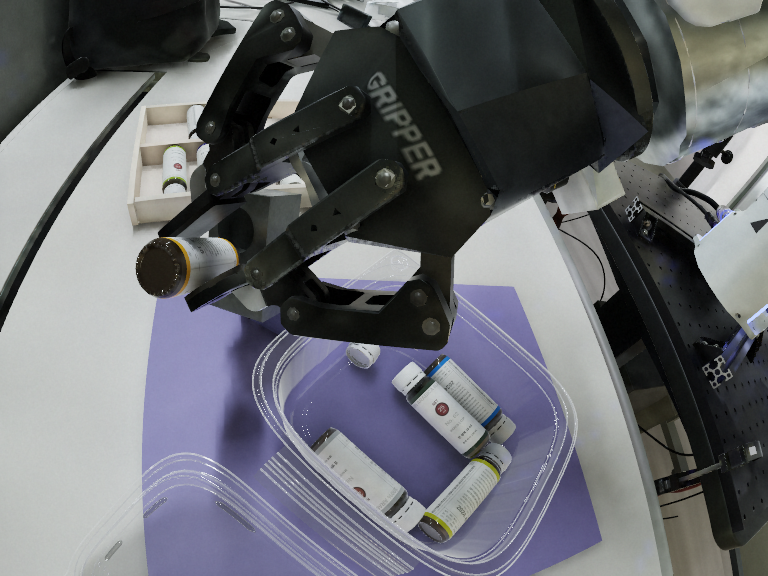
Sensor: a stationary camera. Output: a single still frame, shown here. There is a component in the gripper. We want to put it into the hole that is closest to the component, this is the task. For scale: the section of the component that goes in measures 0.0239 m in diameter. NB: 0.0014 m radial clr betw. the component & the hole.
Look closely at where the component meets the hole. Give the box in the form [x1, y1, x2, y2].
[40, 150, 290, 400]
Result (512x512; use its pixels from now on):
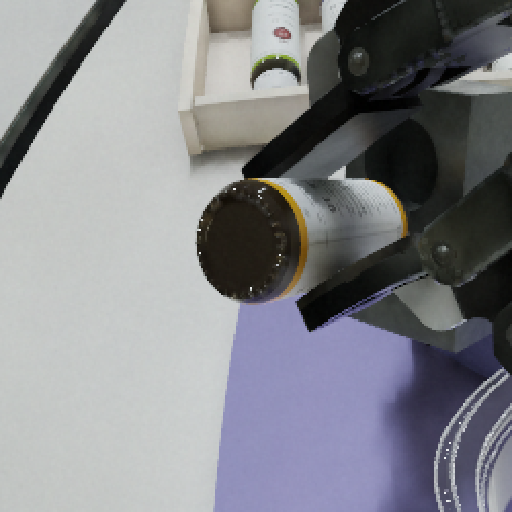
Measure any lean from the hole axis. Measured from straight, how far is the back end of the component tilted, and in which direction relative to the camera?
18°, toward the camera
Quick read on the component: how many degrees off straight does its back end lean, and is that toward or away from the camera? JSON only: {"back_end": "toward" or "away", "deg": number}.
{"back_end": "toward", "deg": 18}
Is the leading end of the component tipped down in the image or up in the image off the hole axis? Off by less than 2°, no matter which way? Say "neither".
down
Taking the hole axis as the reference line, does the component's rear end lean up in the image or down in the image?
up
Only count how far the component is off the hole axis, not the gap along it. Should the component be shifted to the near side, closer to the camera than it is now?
Yes
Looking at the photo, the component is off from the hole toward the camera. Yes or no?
No
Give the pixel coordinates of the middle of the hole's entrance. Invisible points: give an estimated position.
[399, 163]
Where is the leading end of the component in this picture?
[380, 225]
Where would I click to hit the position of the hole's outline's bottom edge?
[410, 210]
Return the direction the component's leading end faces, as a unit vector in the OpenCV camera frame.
[0.01, -0.11, 0.99]
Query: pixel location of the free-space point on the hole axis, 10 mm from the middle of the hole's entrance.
[376, 168]
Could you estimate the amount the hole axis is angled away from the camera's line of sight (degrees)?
40
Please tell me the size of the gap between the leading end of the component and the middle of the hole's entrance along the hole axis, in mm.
11.2
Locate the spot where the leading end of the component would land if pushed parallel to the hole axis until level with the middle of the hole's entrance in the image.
[405, 217]
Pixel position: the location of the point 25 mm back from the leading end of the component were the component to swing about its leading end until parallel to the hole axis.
[315, 245]
